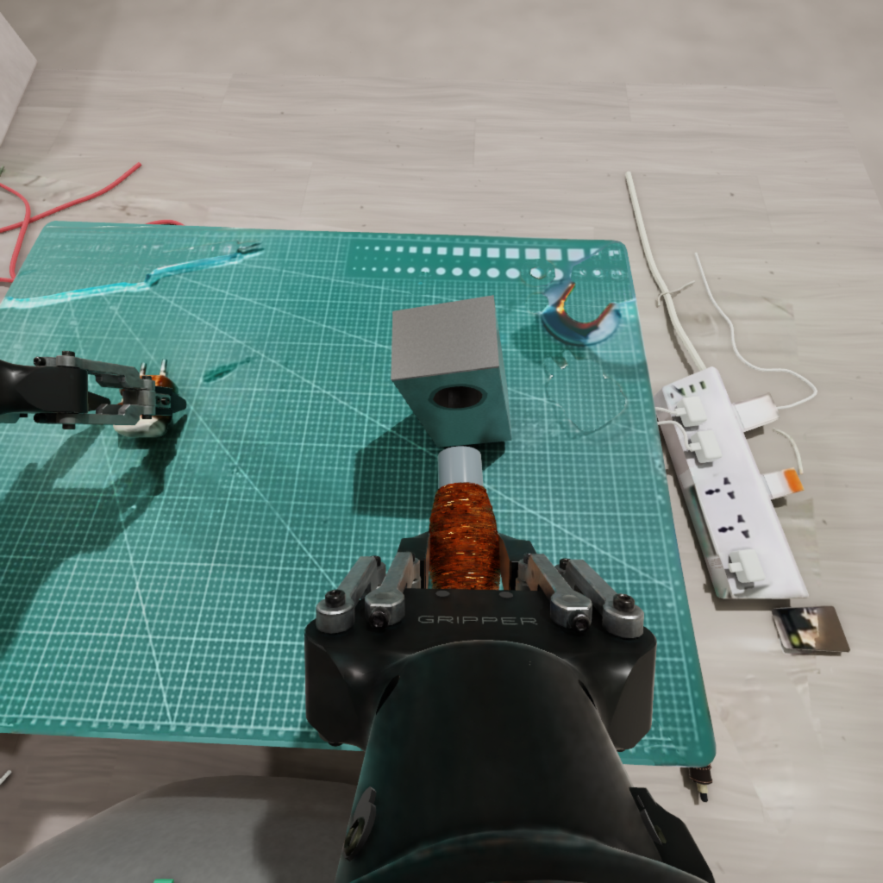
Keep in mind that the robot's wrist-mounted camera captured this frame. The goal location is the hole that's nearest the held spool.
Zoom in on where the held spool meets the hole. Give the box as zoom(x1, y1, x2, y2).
zoom(310, 340, 600, 630)
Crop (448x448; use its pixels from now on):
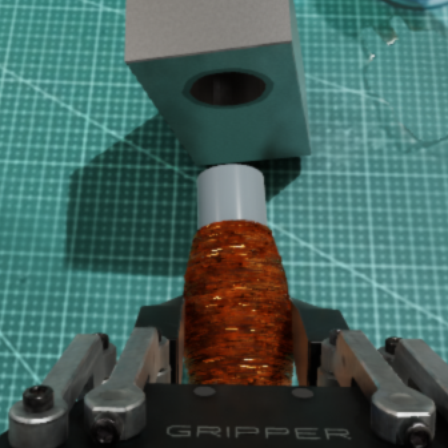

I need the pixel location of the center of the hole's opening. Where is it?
(227, 89)

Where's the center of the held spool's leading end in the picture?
(230, 179)

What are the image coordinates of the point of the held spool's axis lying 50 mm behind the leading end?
(236, 313)

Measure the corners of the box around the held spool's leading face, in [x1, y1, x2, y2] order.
[196, 164, 263, 194]

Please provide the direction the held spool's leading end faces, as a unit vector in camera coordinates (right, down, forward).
[-0.02, -0.87, 0.48]

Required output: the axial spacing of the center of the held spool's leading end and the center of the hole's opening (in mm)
37 mm

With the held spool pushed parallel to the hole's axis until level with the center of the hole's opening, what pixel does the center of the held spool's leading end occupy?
(226, 89)

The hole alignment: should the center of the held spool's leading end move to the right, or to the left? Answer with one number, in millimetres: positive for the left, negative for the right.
0

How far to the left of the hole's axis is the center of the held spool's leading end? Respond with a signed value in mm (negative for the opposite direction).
0

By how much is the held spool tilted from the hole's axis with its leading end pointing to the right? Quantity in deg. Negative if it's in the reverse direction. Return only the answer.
-1

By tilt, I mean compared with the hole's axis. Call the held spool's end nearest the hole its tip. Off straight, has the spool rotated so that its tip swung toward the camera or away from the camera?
Away from the camera

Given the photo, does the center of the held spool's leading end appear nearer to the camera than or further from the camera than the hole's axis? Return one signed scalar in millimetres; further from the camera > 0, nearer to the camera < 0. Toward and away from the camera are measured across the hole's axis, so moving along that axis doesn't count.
0

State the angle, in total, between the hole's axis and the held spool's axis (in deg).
9°
